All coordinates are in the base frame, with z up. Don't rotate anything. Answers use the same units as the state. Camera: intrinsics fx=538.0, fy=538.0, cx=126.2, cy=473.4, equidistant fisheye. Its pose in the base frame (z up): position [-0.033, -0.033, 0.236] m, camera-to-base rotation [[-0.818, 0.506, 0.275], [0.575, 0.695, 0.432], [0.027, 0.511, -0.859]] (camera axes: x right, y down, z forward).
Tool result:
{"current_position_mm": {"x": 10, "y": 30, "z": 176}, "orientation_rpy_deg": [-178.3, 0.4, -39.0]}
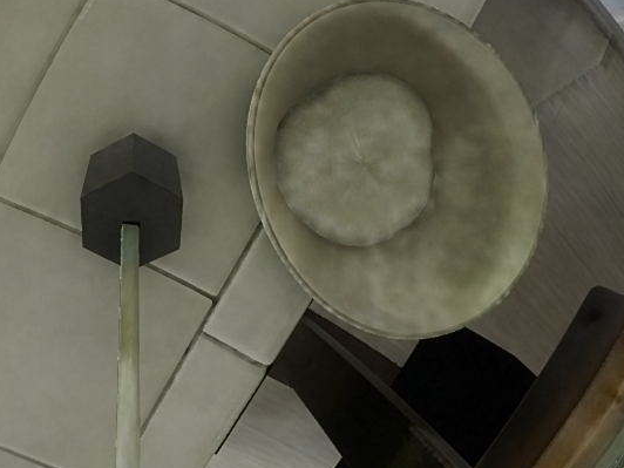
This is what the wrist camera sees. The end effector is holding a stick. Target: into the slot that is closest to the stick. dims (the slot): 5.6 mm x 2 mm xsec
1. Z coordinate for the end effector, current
176 mm
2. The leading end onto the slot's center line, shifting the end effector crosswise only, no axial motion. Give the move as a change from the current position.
{"x": 1, "y": 2, "z": -1}
